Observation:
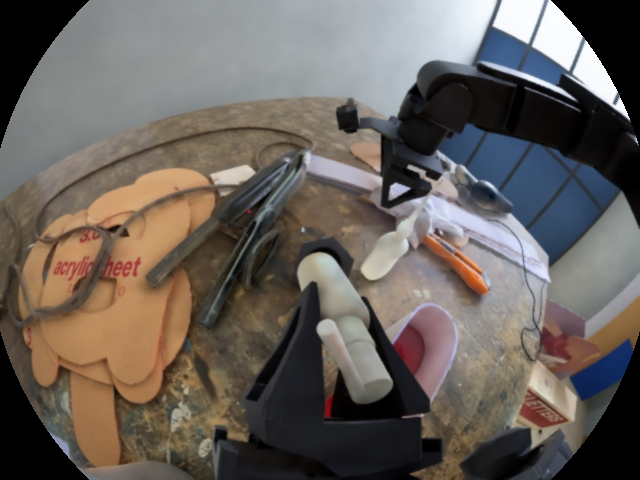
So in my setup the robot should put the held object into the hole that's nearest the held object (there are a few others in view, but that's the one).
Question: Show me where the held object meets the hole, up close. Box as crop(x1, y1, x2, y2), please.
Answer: crop(160, 200, 390, 430)
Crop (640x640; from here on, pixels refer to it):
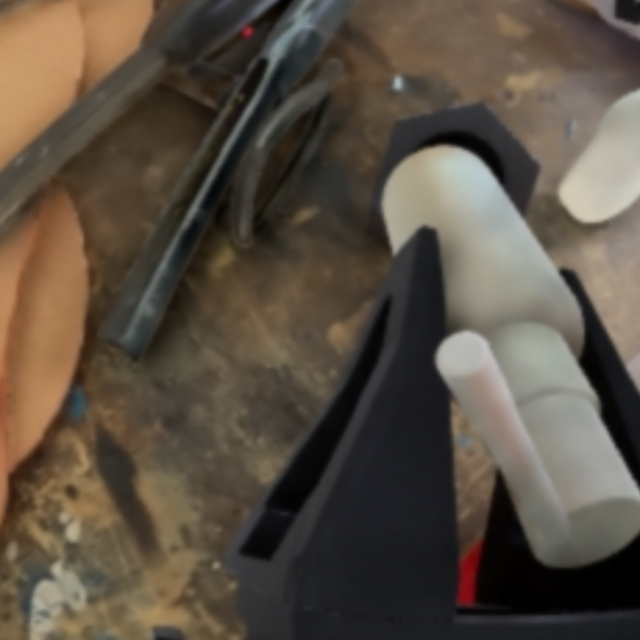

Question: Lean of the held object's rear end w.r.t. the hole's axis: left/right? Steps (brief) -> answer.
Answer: Leading end at (438,197)
50 mm back along its center line: (480,291)
If it were straight, that would be at (450,228)
The difference has a component of 31.8 px right
At about 4.66 px/mm, that's 31.8 / 4.66 = 6.8 mm
Its rear end leans asin(6.8 / 50) = 8° that way, so its leading end points left
Final answer: Right

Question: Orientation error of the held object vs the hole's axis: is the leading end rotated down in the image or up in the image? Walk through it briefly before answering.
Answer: Leading end at (438,197)
50 mm back along its center line: (480,291)
If it were straight, that would be at (450,228)
The difference has a component of 65.6 px down in the image
At about 4.51 px/mm, that's 65.6 / 4.51 = 14.5 mm
Its rear end leans asin(14.5 / 50) = 17° that way, so its leading end points up in the image
Final answer: Up

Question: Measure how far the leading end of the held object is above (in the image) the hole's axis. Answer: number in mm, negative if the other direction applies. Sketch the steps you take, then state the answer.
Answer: Leading end at (438,197), hole at (456,185)
Gap along the axis ≈ 13.3 mm
Pushed straight in, it lands at (436,191)
Its miss has a component of 5.9 px down in the image
Scale that way ≈ 3.21 px/mm
Offset = 5.9 / 3.21 = 1.8 mm
Final answer: -1.8
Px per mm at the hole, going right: 3.2
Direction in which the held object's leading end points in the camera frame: [-0.19, -0.29, 0.94]
